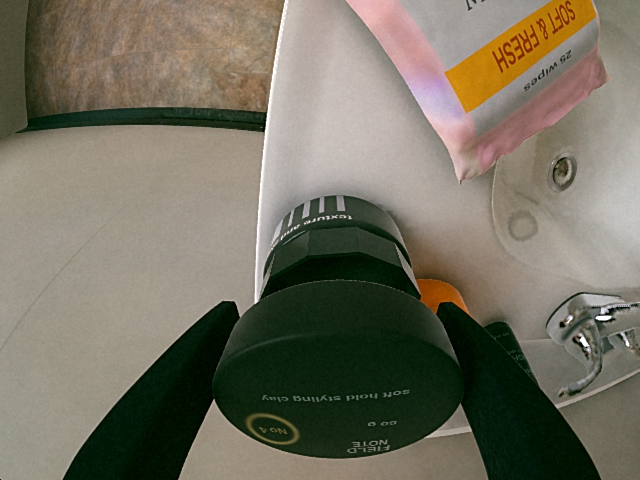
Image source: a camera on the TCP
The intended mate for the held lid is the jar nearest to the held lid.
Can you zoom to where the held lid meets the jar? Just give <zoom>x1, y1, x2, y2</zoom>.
<zoom>150, 170, 460, 480</zoom>
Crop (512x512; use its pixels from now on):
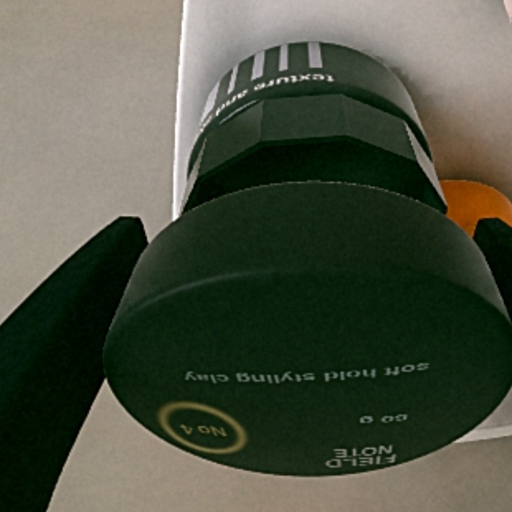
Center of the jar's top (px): (312, 244)
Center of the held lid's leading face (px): (311, 327)
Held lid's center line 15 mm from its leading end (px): (310, 390)
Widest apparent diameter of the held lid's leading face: 359 px
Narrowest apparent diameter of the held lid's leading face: 232 px
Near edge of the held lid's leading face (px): (306, 177)
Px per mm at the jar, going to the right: 4.1
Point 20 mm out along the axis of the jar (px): (315, 314)
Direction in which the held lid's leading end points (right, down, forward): [0.05, -0.43, 0.90]
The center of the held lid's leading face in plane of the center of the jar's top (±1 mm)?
No
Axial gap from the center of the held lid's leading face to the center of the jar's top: 25.3 mm
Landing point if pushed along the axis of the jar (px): (308, 235)
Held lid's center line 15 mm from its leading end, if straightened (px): (312, 395)
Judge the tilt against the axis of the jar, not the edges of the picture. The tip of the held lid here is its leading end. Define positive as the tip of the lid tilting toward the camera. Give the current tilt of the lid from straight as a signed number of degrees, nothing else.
-8
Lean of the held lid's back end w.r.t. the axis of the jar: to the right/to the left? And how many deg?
Left, 1°
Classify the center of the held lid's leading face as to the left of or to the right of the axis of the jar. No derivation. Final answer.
Left
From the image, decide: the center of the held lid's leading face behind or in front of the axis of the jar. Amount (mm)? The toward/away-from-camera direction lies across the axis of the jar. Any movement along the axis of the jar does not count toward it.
In front, 3.2 mm
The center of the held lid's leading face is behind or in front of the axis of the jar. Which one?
In front
